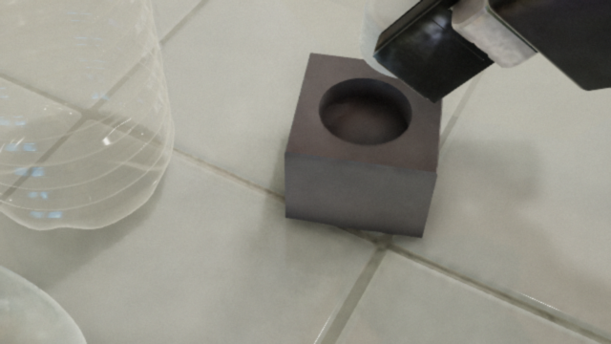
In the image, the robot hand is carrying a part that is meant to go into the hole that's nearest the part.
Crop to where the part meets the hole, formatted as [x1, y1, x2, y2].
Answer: [270, 0, 530, 260]
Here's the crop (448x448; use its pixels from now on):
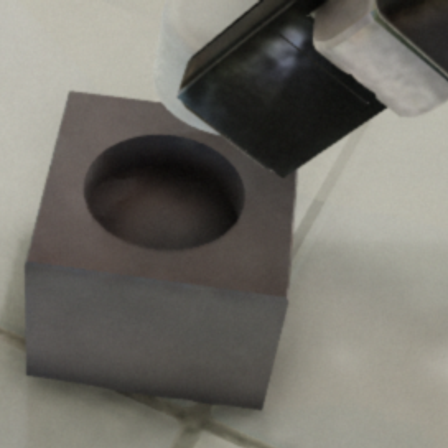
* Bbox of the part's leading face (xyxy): [152, 31, 316, 138]
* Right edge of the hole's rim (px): (244, 200)
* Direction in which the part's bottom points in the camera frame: [-0.03, 0.65, 0.76]

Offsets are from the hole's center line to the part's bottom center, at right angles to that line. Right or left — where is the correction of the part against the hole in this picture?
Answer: Left

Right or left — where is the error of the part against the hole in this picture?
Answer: Right
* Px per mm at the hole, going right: 6.0
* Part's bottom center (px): (234, 83)
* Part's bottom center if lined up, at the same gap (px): (173, 99)

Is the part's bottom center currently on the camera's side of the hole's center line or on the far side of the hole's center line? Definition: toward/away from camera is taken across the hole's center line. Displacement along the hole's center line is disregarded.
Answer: Far side

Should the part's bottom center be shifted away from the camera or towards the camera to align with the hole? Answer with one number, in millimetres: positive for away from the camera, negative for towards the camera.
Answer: -5.6
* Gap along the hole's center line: 19.9 mm
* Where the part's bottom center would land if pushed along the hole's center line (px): (220, 173)
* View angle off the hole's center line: 45 degrees
